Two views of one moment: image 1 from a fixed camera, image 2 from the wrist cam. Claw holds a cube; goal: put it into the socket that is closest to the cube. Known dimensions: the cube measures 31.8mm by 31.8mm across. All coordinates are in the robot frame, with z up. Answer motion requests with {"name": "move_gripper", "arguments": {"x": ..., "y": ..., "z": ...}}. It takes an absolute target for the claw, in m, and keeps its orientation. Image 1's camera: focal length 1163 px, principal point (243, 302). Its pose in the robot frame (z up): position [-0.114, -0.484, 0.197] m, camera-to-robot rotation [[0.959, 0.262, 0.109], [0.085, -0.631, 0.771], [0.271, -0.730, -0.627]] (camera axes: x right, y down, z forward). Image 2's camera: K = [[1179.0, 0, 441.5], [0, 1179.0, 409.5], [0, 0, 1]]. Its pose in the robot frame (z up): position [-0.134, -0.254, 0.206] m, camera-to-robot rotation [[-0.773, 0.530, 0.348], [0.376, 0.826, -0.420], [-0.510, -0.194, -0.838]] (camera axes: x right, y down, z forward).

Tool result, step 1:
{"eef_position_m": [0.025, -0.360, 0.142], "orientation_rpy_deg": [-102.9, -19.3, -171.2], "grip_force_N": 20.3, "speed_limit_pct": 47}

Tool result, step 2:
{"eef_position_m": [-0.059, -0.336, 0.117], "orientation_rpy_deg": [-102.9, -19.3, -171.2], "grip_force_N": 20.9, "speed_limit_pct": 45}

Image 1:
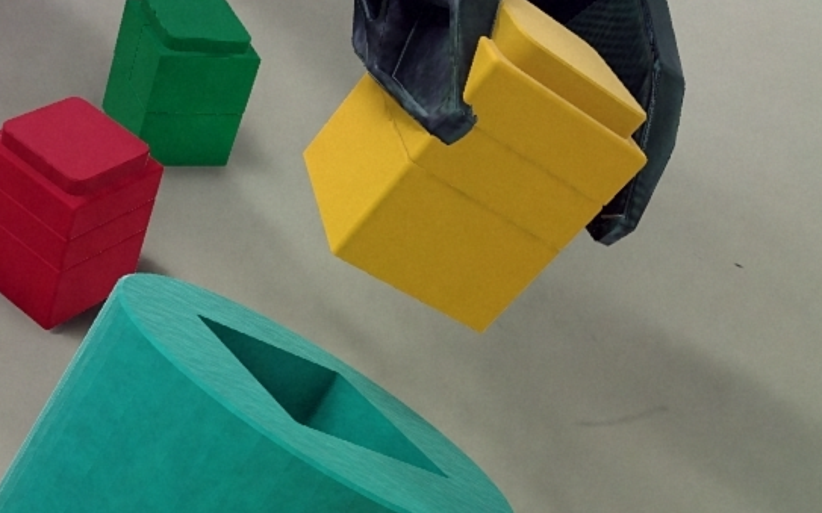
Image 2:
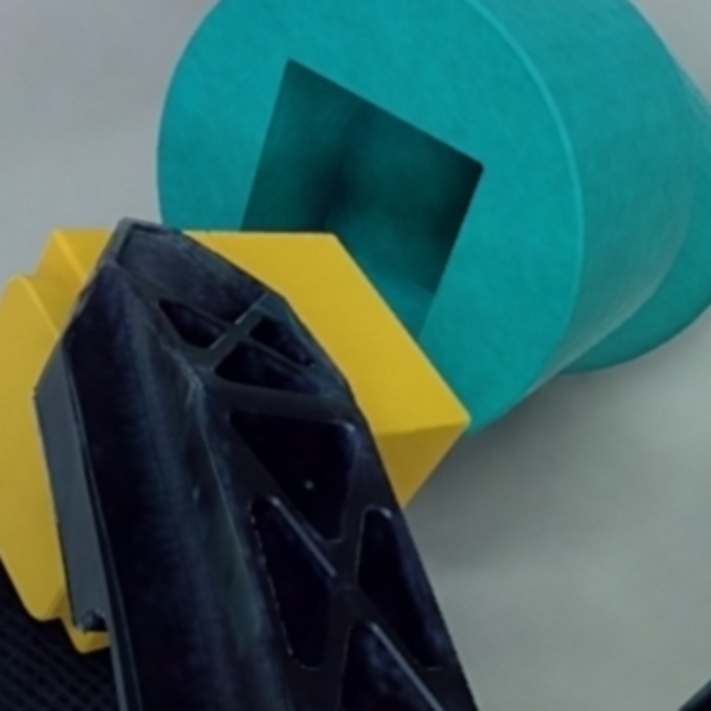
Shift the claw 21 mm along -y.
{"name": "move_gripper", "arguments": {"x": -0.059, "y": -0.357, "z": 0.117}}
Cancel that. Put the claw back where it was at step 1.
{"name": "move_gripper", "arguments": {"x": 0.025, "y": -0.360, "z": 0.142}}
